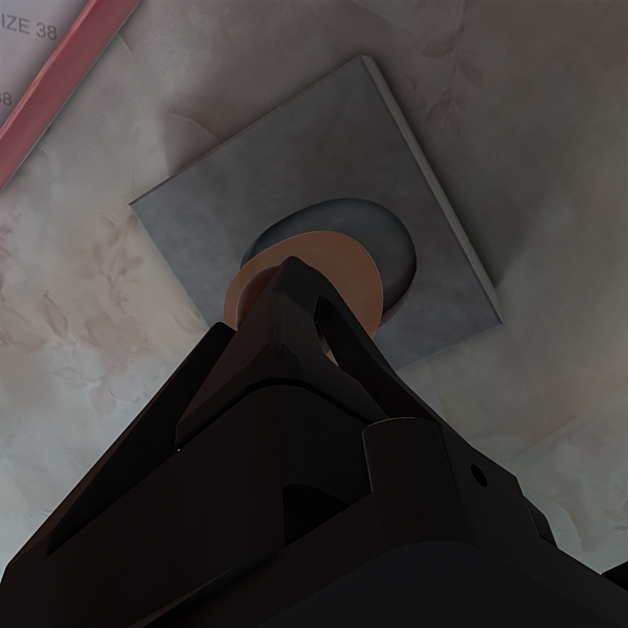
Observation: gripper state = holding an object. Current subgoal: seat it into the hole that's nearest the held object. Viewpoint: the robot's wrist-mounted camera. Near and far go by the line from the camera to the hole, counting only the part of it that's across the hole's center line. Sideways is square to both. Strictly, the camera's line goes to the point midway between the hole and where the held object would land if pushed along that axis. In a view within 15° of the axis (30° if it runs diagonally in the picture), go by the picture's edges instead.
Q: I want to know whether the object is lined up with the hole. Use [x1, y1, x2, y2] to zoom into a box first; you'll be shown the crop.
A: [160, 130, 510, 480]
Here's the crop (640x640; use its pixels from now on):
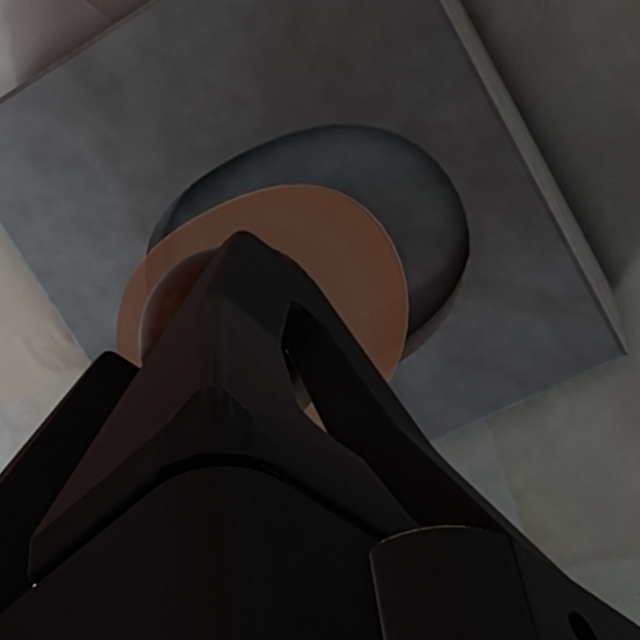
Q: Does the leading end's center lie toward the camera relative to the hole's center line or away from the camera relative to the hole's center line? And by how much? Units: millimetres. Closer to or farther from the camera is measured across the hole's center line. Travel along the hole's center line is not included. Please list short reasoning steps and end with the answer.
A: Leading end at (254, 324), hole at (302, 263)
Gap along the axis ≈ 9.8 mm
Pushed straight in, it lands at (267, 303)
Its miss has a component of 51.9 px away from the camera
Scale that way ≈ 6.17 px/mm
Offset = 51.9 / 6.17 = 8.4 mm
=> 8.4 mm away
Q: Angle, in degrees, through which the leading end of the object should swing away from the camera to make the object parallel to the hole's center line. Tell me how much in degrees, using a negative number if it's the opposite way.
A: -5
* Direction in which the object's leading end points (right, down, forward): [0.49, -0.03, 0.87]
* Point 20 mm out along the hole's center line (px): (277, 306)
